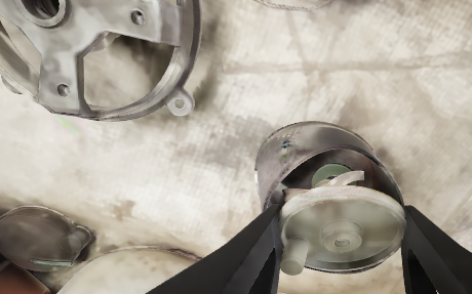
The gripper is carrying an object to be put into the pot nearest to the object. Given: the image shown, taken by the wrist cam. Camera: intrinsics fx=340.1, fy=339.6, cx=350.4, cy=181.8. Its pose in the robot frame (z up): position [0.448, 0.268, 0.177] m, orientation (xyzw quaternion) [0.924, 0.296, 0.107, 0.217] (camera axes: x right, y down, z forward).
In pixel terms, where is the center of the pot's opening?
(337,217)
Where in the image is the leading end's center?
(342,224)
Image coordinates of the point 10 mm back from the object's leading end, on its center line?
(342,249)
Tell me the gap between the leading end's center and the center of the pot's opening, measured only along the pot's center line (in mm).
40.1
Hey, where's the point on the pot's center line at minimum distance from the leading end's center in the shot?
(341,276)
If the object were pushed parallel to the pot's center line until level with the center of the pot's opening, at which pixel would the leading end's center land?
(337,174)
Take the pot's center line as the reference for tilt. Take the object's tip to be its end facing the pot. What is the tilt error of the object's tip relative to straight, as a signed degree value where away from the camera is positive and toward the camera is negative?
-18.3°
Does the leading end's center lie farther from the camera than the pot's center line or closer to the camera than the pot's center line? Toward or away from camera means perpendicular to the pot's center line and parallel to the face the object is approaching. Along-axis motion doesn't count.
Closer
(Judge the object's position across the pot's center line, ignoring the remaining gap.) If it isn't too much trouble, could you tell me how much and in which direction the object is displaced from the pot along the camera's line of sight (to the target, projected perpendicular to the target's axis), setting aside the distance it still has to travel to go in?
23.8 mm toward the camera
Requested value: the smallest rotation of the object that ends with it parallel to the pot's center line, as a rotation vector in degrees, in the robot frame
[-16, -10, 0]
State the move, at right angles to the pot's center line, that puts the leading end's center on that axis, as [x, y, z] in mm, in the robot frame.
[13.8, -19.4, 0.0]
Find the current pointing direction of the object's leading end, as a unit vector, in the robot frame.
[-0.17, 0.27, -0.95]
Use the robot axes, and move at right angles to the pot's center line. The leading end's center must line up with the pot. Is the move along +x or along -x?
+x
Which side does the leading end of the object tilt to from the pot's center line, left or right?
Right
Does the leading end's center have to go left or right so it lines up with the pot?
Left
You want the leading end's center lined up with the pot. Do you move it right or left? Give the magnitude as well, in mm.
1.5 mm left
